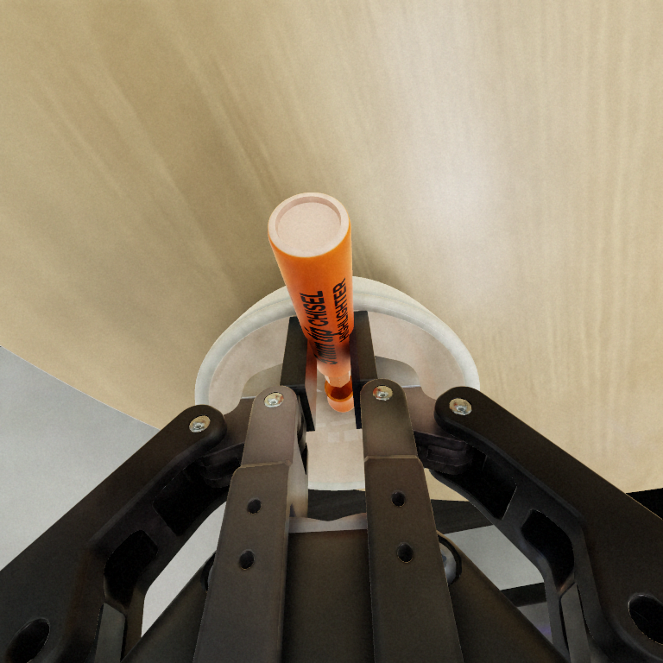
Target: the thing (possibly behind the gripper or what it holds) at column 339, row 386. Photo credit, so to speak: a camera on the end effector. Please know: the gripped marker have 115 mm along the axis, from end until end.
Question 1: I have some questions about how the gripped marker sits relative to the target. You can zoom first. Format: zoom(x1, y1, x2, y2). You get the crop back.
zoom(290, 330, 390, 430)
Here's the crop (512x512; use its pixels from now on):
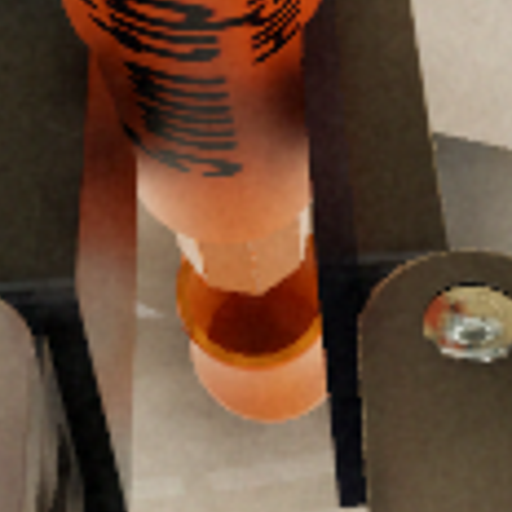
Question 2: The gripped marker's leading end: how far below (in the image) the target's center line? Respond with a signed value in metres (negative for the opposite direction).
-0.002
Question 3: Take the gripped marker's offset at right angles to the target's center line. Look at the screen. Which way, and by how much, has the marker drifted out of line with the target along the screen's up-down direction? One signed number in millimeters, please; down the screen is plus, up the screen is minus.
-2 mm
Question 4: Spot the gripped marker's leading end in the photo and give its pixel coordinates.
(244, 230)
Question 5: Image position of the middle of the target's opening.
(254, 288)
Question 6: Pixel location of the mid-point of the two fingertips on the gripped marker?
(209, 26)
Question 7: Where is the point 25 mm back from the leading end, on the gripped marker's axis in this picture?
(229, 152)
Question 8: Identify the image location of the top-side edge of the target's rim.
(254, 222)
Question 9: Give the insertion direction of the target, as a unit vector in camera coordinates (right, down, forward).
[0.08, 0.39, 0.92]
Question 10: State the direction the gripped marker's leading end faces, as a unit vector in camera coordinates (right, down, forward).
[0.07, 0.39, 0.92]
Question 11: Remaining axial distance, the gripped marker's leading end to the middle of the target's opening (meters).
Unclear when looking along the axis: probably 0.010 to 0.030 m. A look from the side would help.
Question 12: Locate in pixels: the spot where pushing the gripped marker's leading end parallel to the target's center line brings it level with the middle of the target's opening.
(253, 271)
